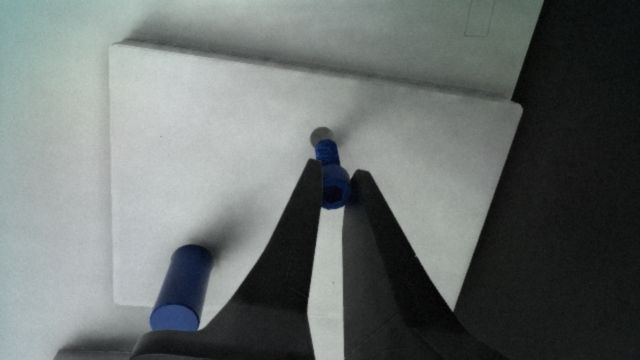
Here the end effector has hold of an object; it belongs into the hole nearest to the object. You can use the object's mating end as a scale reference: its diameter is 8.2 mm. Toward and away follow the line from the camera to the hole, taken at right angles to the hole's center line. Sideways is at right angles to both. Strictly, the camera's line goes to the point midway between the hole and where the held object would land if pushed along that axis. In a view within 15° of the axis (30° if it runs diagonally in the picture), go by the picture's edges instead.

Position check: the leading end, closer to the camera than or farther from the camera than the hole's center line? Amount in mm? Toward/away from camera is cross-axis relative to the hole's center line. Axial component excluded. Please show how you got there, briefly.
Leading end at (325, 147), hole at (322, 138)
Gap along the axis ≈ 2.0 mm
Pushed straight in, it lands at (325, 146)
Its miss has a component of 8.0 px farther from the camera
Scale that way ≈ 2.54 px/mm
Offset = 8.0 / 2.54 = 3.1 mm
=> farther, 3.1 mm
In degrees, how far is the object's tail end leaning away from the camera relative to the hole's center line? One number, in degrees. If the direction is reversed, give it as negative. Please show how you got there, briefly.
If it were straight, the object would be seen about 20° from end-on
It's seen about 31° from end-on
Its tail end leans 31 - 20 = 11° farther from the camera, so its leading end points closer to the camera
=> 11
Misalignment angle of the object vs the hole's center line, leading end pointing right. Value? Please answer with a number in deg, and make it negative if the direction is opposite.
7
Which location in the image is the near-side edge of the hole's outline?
(318, 127)
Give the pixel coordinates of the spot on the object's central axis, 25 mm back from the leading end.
(331, 187)
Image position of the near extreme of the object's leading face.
(322, 138)
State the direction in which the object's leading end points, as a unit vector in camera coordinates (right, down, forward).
[-0.06, -0.57, 0.82]
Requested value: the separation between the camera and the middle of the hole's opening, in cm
15.9 cm
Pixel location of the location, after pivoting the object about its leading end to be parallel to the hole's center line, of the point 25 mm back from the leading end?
(335, 173)
